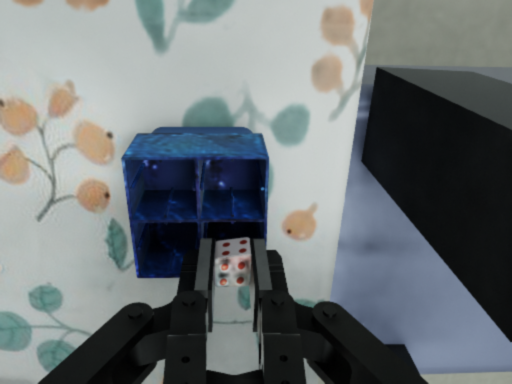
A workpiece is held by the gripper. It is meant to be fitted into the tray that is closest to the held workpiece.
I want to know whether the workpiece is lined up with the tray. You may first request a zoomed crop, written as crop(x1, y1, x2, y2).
crop(170, 180, 280, 290)
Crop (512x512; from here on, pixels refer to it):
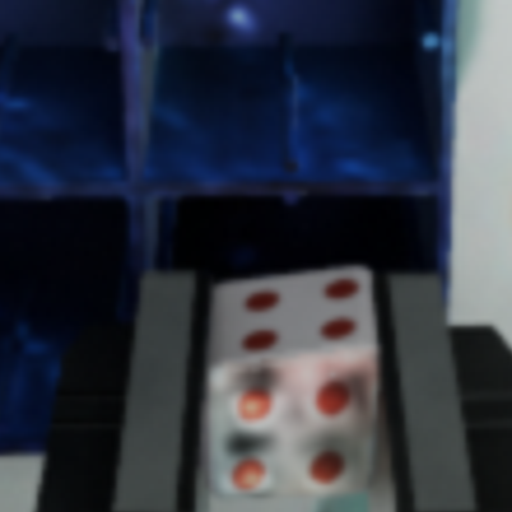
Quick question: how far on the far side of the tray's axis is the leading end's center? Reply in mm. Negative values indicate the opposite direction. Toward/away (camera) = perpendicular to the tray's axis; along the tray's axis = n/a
0
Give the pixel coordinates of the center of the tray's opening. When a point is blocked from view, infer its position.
[291, 322]
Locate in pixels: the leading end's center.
[291, 334]
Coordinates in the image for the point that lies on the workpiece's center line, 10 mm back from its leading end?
[293, 390]
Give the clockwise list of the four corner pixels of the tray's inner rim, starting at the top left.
[143, 197], [439, 193], [431, 439], [151, 445]
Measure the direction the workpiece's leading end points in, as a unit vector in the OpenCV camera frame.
[-0.06, -0.42, 0.91]
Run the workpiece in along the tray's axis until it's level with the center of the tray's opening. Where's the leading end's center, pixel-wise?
[291, 320]
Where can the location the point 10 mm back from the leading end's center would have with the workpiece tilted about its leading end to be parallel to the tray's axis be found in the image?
[293, 389]
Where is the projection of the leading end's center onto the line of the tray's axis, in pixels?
[292, 335]
